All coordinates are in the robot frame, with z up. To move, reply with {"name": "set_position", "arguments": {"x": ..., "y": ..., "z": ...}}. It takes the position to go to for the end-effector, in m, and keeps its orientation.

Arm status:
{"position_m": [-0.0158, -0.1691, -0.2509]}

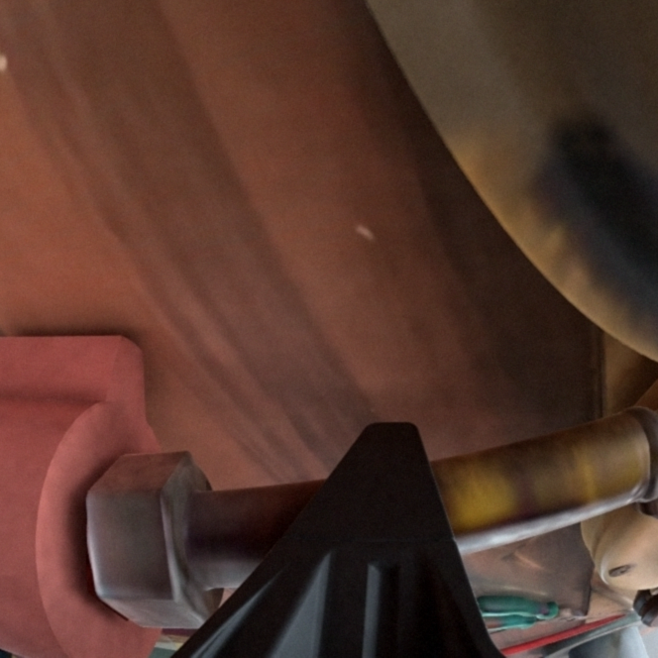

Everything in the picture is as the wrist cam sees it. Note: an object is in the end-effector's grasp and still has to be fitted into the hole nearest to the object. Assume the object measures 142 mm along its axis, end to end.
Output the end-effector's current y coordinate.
-0.1691 m

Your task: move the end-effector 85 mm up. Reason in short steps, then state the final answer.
Now at [-0.0158, -0.1691, -0.2509]
Move by [0.0000, 0.0000, 0.0850]
x: -0.0158 + 0.0000 = -0.0158
y: -0.1691 + 0.0000 = -0.1691
z: -0.2509 + 0.0850 = -0.1659
So: {"name": "set_position", "arguments": {"x": -0.0158, "y": -0.1691, "z": -0.1659}}
